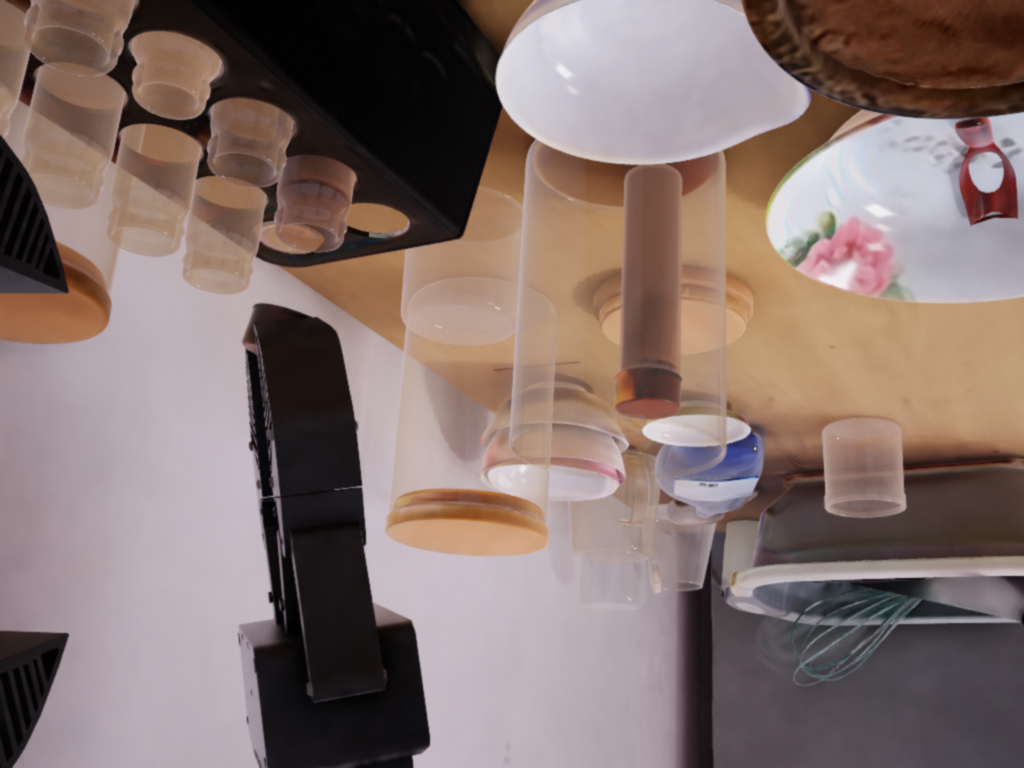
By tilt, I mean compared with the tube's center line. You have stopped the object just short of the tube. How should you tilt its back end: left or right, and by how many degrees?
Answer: Right, 11°
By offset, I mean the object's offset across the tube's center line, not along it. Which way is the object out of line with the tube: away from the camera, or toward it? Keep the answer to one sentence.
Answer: It is out of line toward the camera.
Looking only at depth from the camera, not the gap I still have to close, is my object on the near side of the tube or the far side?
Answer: It's on the near side.
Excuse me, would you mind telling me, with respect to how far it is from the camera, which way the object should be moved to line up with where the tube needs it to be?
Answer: Farther from the camera
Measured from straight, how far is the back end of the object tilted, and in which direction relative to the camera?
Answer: 10°, away from the camera
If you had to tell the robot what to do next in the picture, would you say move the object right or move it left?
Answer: I'd say move it right.
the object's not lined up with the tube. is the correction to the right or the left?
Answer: to the right
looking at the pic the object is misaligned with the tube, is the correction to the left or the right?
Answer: to the right
